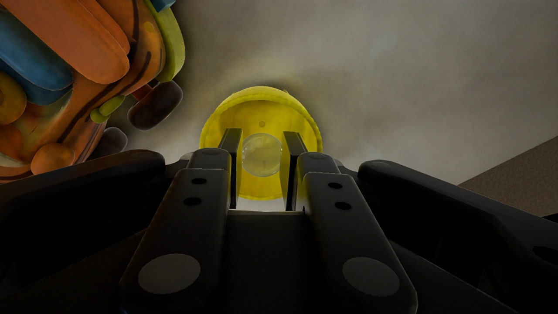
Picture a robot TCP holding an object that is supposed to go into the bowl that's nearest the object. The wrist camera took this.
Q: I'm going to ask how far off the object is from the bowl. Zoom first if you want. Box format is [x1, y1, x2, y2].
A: [160, 50, 360, 250]
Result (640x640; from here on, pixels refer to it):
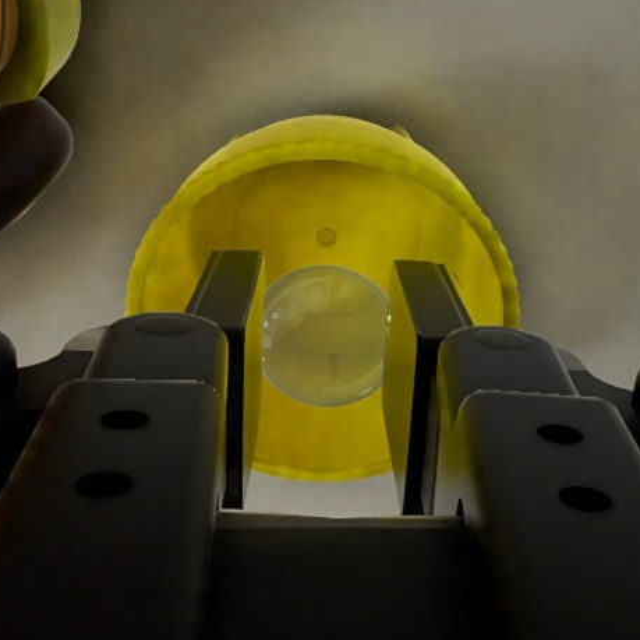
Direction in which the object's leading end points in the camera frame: [-0.05, -0.42, 0.91]
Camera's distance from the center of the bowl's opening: 14.6 cm
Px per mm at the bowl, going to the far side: 5.7
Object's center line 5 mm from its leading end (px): [326, 345]
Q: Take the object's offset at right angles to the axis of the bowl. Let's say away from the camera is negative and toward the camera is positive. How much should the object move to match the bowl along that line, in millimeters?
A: -2.9 mm
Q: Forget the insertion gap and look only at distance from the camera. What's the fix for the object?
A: Move it away from the camera.
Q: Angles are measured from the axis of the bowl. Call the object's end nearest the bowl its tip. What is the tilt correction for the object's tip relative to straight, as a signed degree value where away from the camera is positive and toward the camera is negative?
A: -7°
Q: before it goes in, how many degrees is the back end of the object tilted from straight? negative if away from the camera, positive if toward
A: +7°
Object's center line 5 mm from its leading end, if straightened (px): [325, 349]
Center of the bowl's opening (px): [324, 331]
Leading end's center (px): [326, 330]
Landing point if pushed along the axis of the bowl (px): [326, 315]
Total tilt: 7°
